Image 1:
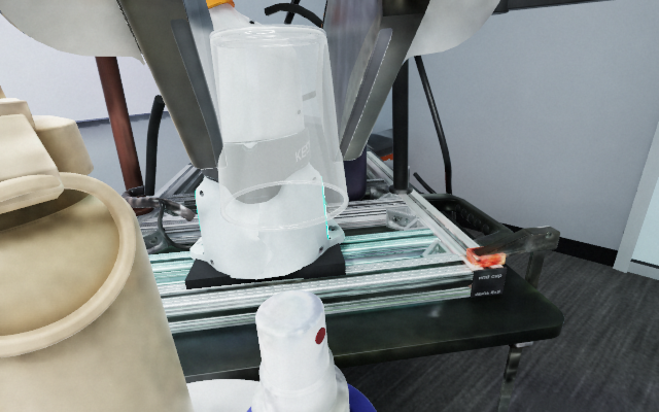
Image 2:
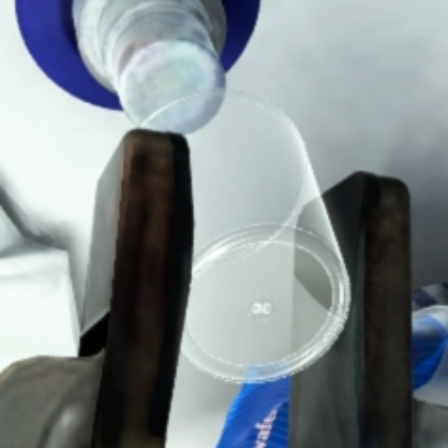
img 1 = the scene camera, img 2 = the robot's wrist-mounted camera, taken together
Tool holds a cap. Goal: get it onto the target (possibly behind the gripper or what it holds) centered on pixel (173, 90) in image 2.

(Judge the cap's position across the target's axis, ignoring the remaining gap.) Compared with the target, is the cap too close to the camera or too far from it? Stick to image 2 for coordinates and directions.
Too far

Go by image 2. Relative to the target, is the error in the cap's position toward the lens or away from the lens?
Away from the lens
